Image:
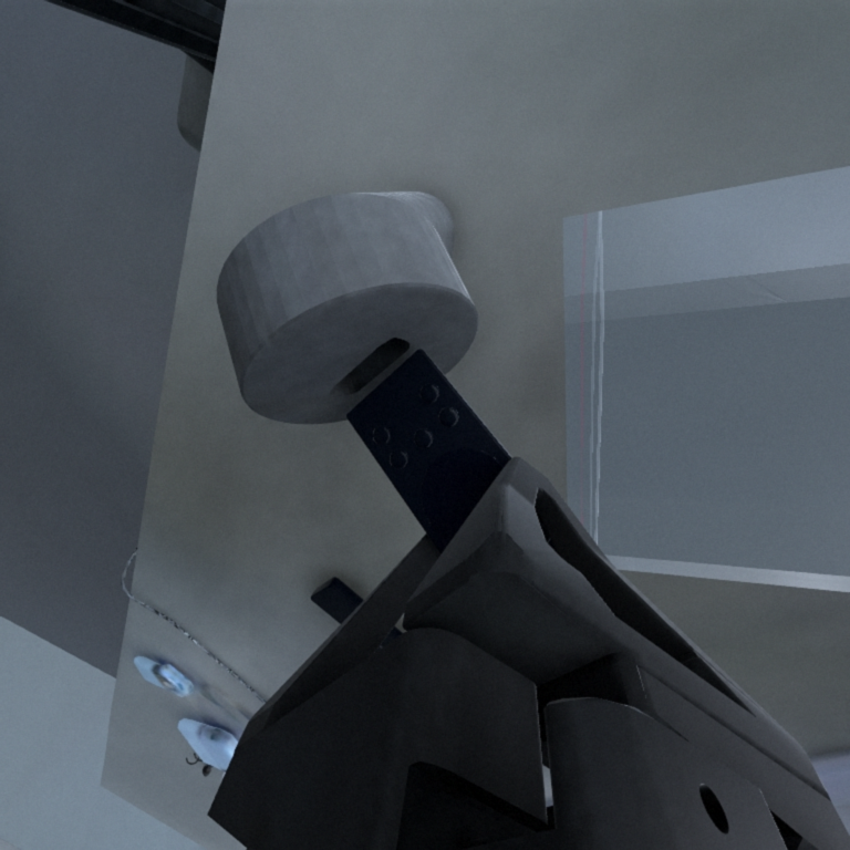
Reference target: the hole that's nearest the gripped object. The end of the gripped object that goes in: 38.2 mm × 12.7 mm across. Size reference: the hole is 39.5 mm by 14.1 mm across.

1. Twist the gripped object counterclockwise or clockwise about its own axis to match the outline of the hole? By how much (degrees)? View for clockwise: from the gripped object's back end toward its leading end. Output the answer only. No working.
Counterclockwise, 18.7°

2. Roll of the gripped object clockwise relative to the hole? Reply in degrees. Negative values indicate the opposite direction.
18.7

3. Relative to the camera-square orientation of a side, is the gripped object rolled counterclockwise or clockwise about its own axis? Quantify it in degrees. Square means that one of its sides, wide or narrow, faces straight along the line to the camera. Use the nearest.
Counterclockwise, 12.1°

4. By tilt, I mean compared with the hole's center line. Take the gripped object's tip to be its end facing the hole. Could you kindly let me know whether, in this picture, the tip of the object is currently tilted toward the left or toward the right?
The tip is tilted toward the left.

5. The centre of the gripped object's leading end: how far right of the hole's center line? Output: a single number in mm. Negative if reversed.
4.0

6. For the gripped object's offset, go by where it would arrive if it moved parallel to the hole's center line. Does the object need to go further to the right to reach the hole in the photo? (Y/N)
N

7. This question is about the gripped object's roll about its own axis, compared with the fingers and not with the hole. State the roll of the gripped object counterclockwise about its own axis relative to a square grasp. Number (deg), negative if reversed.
-18.5

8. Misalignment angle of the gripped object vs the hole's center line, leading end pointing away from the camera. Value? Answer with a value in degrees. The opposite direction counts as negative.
0.8
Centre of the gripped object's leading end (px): x=385, y=384
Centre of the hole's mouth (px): x=369, y=369
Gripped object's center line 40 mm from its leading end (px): x=449, y=468
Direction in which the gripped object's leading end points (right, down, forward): [-0.58, -0.76, 0.28]
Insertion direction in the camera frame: [-0.37, -0.89, 0.29]
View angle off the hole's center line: 62.9°
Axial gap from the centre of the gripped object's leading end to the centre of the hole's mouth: 8.0 mm
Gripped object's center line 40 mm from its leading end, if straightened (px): x=424, y=482
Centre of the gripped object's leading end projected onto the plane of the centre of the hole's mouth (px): x=378, y=366
